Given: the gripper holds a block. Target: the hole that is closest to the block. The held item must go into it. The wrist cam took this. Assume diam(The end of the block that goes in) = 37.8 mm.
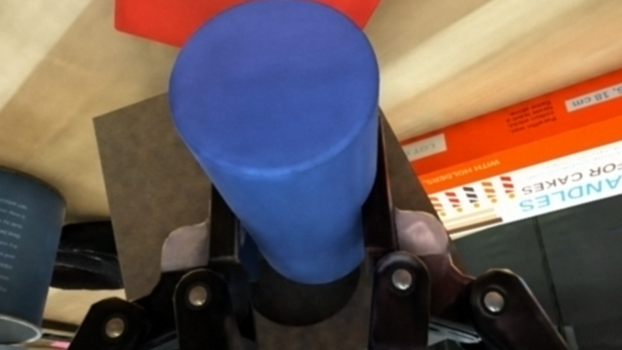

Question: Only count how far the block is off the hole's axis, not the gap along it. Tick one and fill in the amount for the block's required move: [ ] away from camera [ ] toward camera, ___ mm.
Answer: Toward camera, 8 mm
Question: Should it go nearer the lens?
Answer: Yes
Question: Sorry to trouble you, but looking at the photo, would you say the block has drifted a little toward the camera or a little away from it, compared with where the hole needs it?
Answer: away
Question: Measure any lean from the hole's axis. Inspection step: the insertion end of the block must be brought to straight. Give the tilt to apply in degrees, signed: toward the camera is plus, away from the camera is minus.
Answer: 6°
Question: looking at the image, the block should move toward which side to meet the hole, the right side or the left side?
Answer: the left side
